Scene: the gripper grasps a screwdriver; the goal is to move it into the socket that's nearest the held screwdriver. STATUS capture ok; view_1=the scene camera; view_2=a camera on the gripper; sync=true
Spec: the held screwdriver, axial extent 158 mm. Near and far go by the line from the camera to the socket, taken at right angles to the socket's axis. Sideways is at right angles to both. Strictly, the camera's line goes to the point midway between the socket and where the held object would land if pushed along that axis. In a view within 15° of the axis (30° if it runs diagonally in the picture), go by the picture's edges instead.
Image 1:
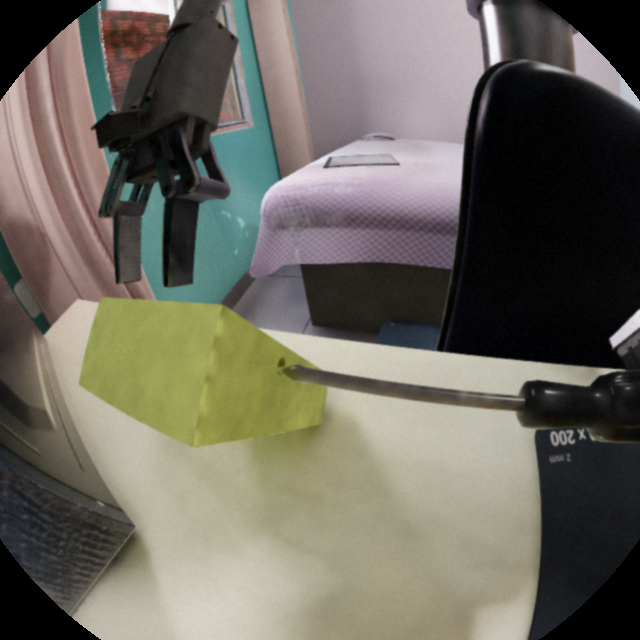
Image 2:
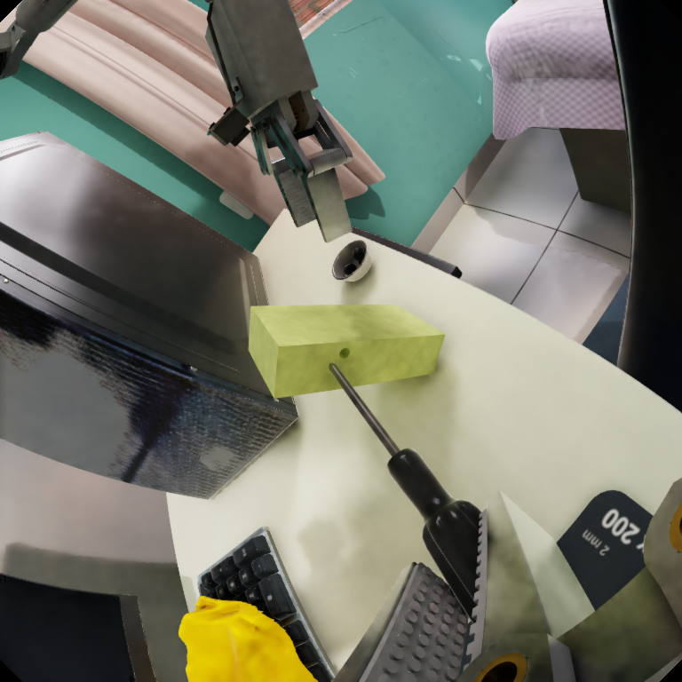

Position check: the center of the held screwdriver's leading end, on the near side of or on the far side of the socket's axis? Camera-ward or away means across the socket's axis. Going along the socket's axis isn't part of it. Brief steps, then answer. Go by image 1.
Image 1: leading end at (273, 368), socket at (281, 366)
Image 2: leading end at (327, 360), socket at (344, 353)
Let g be the gap along the axis, d the offset away from image 1's camera, and s the offset downward in image 1
s ≈ 0.8 mm
In image 1 it looks -2.1 mm out along the axis: 0.92 g + 0.38 d = -2.1
In image 2 it looks 7.9 mm across the axis (down is positive): -0.72 d + 0.69 s = 7.9
Solving: g = 1.9 mm, d = -10.2 mm
Answer: Near side
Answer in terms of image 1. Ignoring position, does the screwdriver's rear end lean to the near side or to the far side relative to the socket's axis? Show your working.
If it were straight, the screwdriver would be seen about 66° from end-on
It's seen about 62° from end-on
Its rear end leans 66 - 62 = 4° to the near side, so its leading end points to the far side
Answer: Near side
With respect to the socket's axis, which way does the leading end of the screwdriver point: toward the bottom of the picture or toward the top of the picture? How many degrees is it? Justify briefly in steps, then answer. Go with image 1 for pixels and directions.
Leading end at (273, 368)
50 mm back along its center line: (470, 399)
If it were straight, that would be at (467, 389)
The difference has a component of 8.8 px toward the bottom of the picture
At about 4.23 px/mm, that's 8.8 / 4.23 = 2.1 mm
Its rear end leans asin(2.1 / 50) = 2° that way, so its leading end points toward the top of the picture
Answer: Up, 2°
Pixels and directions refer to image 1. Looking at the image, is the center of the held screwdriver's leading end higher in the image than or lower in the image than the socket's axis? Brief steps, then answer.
Leading end at (273, 368), socket at (281, 366)
Gap along the axis ≈ 1.9 mm
Pushed straight in, it lands at (266, 367)
Its miss has a component of 3.0 px toward the bottom of the picture
Scale that way ≈ 3.48 px/mm
Offset = 3.0 / 3.48 = 0.9 mm
Answer: Lower
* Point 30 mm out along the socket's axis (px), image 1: (381, 379)
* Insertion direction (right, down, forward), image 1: [-0.96, -0.08, 0.27]
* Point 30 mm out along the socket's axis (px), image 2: (378, 385)
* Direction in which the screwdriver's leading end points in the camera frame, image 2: [-0.41, -0.47, 0.78]
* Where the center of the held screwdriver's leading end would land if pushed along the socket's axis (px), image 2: (325, 358)
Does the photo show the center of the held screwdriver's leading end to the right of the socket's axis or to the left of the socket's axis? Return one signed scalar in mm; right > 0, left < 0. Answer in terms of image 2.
-8.2
